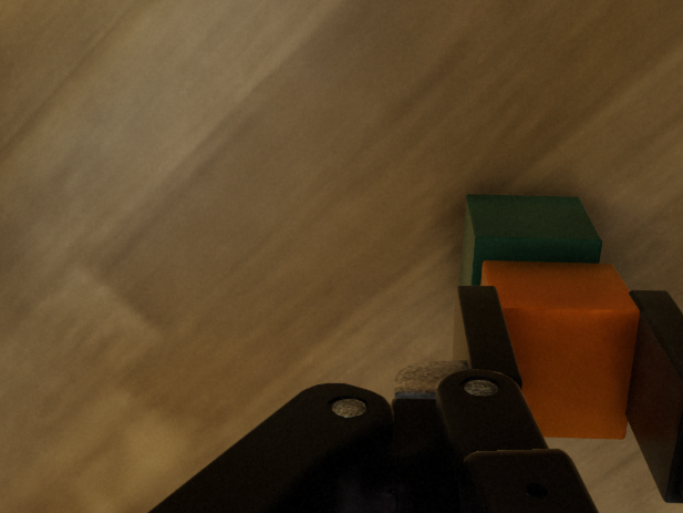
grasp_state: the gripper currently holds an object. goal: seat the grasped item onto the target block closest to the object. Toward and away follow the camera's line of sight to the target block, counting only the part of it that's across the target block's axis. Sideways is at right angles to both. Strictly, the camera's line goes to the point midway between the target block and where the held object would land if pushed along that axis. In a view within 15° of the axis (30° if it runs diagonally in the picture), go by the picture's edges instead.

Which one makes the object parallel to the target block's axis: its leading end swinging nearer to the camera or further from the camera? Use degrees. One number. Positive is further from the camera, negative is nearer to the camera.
-4.6
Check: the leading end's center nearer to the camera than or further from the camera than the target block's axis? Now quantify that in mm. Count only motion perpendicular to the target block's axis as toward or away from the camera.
further, 5.3 mm
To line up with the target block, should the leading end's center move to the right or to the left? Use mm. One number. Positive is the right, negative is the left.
-0.2
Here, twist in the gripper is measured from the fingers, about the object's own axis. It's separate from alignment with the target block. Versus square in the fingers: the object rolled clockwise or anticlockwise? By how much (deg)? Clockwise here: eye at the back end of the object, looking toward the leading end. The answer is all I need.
clockwise, 0.1°
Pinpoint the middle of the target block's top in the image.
[532, 296]
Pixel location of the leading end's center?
[541, 320]
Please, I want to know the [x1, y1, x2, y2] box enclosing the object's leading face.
[473, 259, 613, 379]
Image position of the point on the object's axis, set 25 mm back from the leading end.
[562, 374]
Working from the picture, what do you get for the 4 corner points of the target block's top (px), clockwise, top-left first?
[474, 236], [604, 240], [586, 352], [465, 348]
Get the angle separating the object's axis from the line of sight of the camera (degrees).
24.7°
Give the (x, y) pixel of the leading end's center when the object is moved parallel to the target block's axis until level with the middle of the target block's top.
[540, 317]
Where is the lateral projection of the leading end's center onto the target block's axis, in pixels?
[533, 299]
